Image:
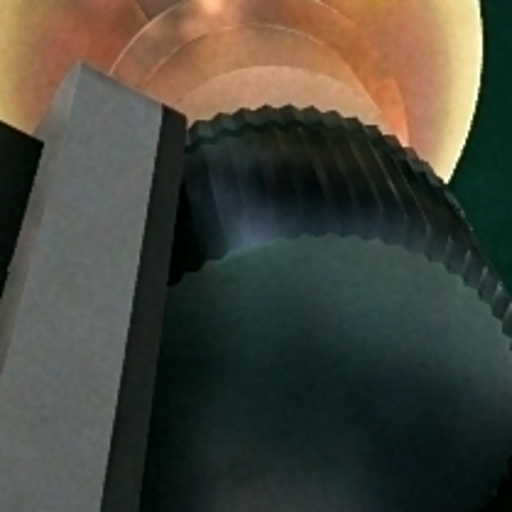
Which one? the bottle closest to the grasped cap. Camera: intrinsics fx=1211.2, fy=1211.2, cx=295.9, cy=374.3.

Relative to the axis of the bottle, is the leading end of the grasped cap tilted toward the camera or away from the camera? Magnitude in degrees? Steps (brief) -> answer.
Leading end at (273, 304)
10 mm back along its center line: (292, 375)
If it were straight, that would be at (290, 369)
The difference has a component of 7.3 px away from the camera
At about 13.41 px/mm, that's 7.3 / 13.41 = 0.5 mm
Its tail end leans asin(0.5 / 10) = 3° that way, so its leading end points toward the camera
Answer: Toward, 3°
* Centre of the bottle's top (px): (271, 211)
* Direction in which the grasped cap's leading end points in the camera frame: [-0.14, -0.51, 0.85]
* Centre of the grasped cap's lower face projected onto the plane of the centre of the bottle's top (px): (250, 216)
